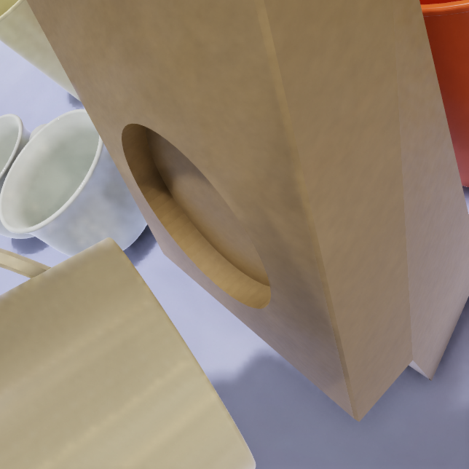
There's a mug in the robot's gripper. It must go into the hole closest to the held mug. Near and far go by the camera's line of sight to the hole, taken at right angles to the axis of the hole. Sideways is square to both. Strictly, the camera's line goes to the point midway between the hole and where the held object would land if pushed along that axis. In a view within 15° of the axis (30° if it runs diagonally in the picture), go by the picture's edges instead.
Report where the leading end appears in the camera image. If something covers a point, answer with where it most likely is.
(176, 343)
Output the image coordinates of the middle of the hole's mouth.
(189, 219)
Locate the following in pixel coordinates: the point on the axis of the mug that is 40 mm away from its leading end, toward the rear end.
(41, 441)
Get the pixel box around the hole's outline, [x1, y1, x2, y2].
[121, 123, 270, 308]
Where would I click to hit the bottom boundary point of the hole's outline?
(261, 308)
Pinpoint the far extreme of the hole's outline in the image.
(175, 241)
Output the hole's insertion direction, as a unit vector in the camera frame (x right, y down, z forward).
[0.76, -0.57, 0.31]
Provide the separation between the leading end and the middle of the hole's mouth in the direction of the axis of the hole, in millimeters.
28 mm
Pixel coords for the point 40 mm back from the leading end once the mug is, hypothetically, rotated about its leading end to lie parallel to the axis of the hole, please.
(48, 456)
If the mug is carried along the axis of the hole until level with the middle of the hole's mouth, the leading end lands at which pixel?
(249, 278)
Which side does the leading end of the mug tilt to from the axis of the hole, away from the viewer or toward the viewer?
toward
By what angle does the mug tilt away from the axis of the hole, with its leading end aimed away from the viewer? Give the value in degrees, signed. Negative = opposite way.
-2.6
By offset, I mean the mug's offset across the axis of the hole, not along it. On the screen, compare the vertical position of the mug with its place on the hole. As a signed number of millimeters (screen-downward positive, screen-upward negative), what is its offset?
+25 mm
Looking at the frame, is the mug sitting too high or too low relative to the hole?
Too low
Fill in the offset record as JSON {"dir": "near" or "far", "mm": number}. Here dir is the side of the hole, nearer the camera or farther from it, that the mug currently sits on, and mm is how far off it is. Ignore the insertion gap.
{"dir": "near", "mm": 10}
